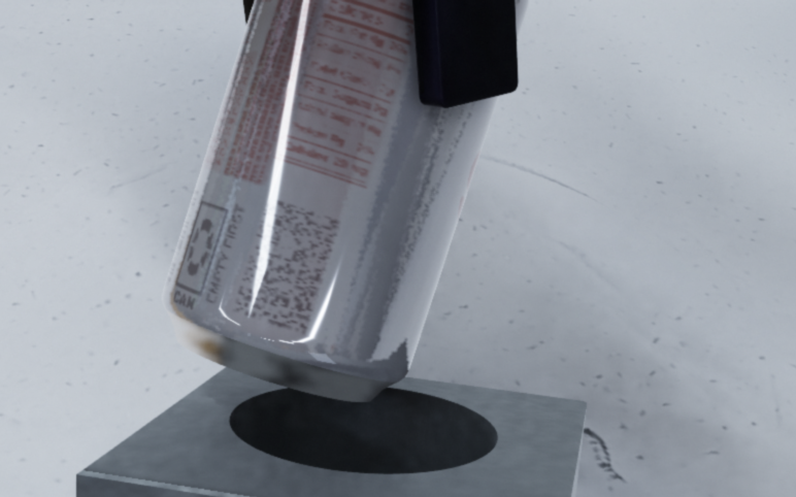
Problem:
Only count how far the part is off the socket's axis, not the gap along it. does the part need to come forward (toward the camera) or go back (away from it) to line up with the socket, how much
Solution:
forward, 11.9 mm
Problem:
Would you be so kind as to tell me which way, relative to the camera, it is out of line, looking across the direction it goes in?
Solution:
Away from the camera
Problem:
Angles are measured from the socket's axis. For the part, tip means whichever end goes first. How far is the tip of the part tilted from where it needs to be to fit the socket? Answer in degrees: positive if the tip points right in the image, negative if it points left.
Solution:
-14°
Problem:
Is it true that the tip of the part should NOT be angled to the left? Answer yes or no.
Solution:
yes
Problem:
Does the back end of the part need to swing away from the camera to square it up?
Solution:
No
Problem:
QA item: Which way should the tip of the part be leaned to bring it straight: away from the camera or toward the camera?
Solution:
The tip should be leaned 10° away from the camera.
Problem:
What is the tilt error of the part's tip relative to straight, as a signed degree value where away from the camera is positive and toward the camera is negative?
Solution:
-10°
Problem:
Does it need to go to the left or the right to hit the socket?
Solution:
right
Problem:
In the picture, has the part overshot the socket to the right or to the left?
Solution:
It has overshot to the left.
